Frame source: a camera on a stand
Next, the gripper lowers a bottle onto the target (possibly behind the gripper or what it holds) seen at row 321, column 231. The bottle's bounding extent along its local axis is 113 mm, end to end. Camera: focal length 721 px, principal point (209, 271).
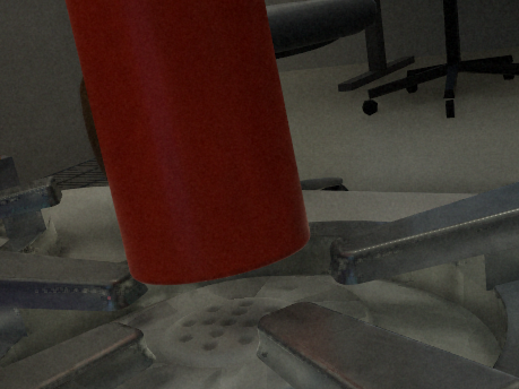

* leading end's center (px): (220, 257)
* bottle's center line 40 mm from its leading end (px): (174, 48)
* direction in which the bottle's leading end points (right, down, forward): [0.21, 0.95, 0.23]

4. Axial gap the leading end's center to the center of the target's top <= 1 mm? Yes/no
no
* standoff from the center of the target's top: 15.1 mm
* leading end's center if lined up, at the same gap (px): (217, 253)
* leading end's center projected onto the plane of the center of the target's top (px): (235, 326)

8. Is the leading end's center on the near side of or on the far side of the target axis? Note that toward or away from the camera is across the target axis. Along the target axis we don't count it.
near side

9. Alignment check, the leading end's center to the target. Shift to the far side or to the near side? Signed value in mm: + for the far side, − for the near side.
3.0

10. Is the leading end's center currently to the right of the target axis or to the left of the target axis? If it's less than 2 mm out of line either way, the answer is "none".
none

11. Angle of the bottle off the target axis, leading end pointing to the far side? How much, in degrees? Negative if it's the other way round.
-7.0

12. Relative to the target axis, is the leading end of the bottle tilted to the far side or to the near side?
near side
